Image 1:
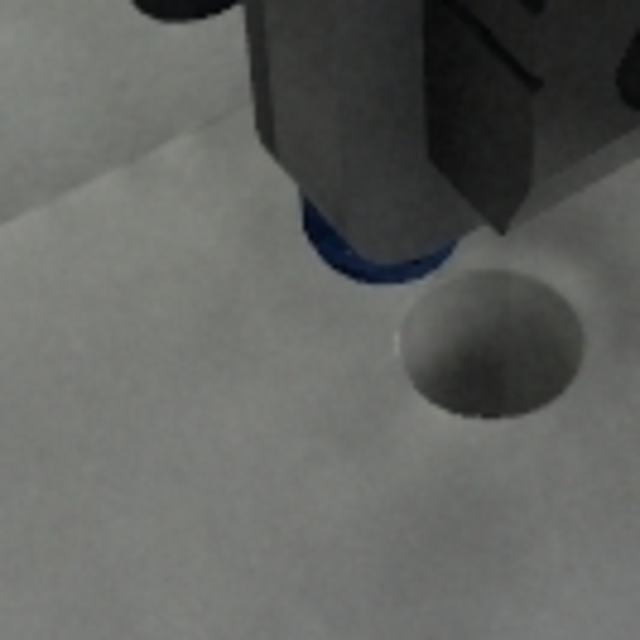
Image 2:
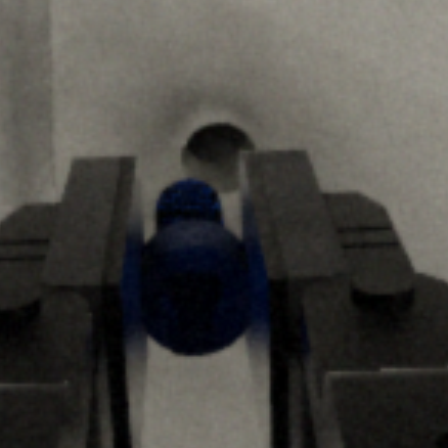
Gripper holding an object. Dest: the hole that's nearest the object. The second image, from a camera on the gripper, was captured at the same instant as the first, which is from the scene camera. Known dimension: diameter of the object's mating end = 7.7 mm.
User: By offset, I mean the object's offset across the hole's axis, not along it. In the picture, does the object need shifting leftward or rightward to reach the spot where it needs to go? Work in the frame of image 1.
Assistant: It needs shifting rightward.

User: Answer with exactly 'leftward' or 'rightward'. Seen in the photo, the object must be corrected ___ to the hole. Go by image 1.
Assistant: rightward

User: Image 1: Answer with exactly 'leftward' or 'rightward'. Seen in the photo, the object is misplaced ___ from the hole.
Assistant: leftward

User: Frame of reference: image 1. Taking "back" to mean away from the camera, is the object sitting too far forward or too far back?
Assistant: too far back

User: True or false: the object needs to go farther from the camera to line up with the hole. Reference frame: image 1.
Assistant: False

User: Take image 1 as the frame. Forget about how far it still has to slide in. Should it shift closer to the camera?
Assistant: Yes
